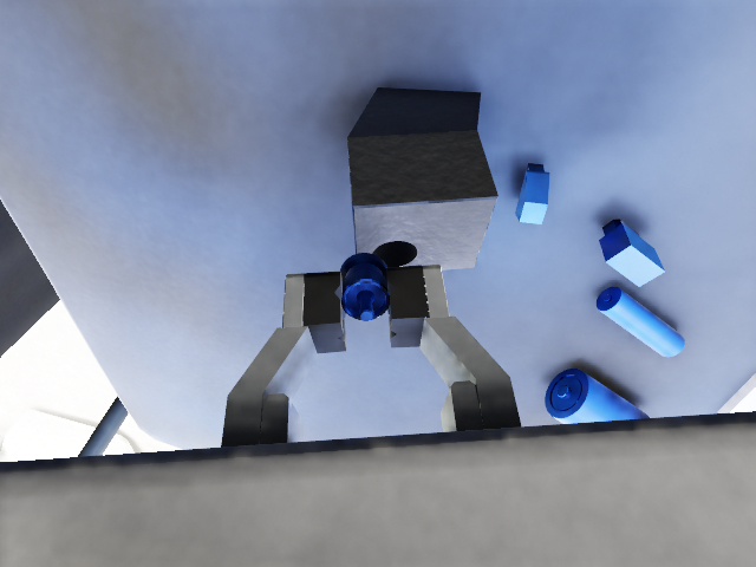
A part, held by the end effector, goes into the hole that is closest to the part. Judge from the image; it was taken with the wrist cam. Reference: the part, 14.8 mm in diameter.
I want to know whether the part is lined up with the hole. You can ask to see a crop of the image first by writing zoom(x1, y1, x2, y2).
zoom(210, 100, 500, 390)
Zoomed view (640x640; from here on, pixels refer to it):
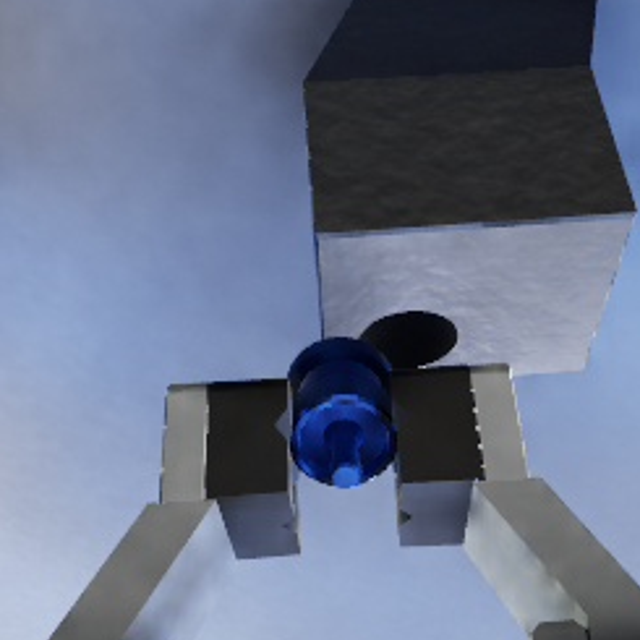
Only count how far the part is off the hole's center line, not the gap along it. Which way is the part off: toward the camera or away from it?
Toward the camera, 16 mm.
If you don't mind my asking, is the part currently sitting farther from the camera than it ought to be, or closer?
closer
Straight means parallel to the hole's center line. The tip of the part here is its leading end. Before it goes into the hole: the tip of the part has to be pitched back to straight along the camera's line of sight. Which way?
Toward the lens
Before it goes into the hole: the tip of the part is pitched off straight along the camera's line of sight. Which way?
Away from the lens
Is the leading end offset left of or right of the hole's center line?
left
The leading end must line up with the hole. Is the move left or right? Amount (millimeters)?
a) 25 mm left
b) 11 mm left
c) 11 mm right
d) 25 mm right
c
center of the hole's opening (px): [407, 341]
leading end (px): [340, 383]
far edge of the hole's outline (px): [409, 369]
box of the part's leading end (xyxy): [286, 335, 394, 428]
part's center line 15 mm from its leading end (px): [343, 442]
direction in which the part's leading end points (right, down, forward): [-0.05, -0.51, 0.86]
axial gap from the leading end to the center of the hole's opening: 17 mm
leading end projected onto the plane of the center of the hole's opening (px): [331, 286]
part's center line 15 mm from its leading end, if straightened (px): [349, 480]
